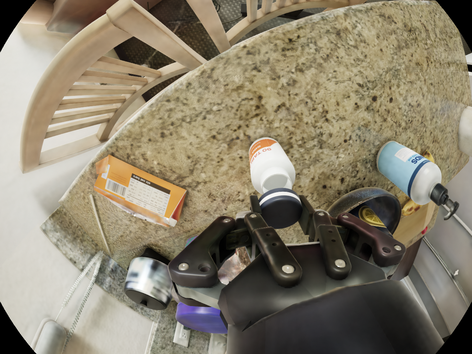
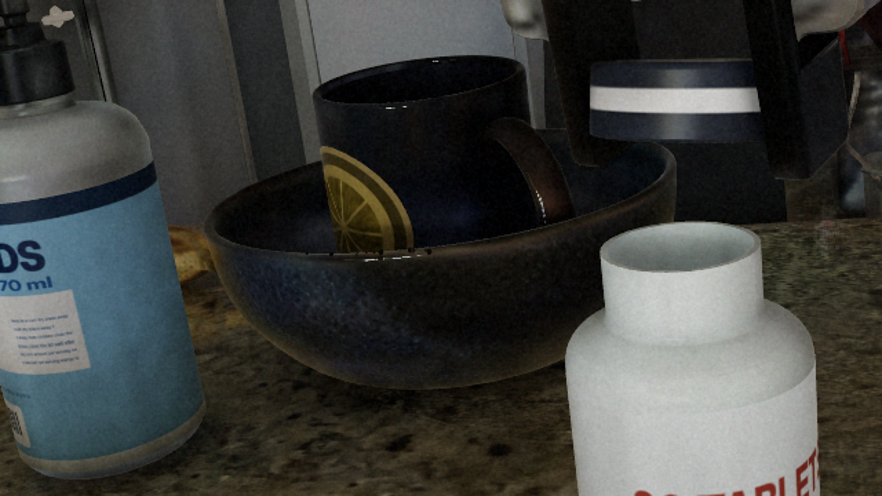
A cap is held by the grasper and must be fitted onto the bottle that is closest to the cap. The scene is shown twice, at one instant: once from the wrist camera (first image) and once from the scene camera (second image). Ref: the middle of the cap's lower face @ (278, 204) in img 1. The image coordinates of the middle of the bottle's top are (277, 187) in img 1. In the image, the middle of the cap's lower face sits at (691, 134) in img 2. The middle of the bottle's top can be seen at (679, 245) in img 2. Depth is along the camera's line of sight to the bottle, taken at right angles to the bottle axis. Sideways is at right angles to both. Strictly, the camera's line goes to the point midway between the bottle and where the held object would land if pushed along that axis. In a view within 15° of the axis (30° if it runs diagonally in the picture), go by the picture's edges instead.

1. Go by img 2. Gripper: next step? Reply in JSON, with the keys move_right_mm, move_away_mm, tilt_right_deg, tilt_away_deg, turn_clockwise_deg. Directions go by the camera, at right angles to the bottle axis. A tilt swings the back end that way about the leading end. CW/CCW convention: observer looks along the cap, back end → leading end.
{"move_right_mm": -3.8, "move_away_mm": -2.8, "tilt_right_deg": -5, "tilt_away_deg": -8, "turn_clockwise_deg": 0}
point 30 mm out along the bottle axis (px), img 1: (282, 205)
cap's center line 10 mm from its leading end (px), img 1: (280, 212)
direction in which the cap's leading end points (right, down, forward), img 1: [0.03, -0.60, 0.80]
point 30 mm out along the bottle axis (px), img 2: (668, 98)
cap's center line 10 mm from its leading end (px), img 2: (692, 83)
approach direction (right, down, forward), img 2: [0.13, 0.95, 0.30]
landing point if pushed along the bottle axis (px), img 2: (698, 239)
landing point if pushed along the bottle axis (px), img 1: (275, 191)
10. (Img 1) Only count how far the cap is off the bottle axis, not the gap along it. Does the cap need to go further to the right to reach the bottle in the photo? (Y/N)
Y
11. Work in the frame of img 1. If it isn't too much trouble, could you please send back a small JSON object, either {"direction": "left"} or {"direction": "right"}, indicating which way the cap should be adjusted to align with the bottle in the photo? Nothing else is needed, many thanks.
{"direction": "right"}
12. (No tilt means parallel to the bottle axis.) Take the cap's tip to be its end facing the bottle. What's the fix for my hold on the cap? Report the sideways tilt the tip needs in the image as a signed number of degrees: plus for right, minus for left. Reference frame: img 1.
-4°
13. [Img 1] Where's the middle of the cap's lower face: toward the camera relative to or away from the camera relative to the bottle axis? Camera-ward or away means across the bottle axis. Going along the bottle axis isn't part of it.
away
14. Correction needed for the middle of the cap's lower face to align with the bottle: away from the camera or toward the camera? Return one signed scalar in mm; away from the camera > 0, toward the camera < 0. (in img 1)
-3.5
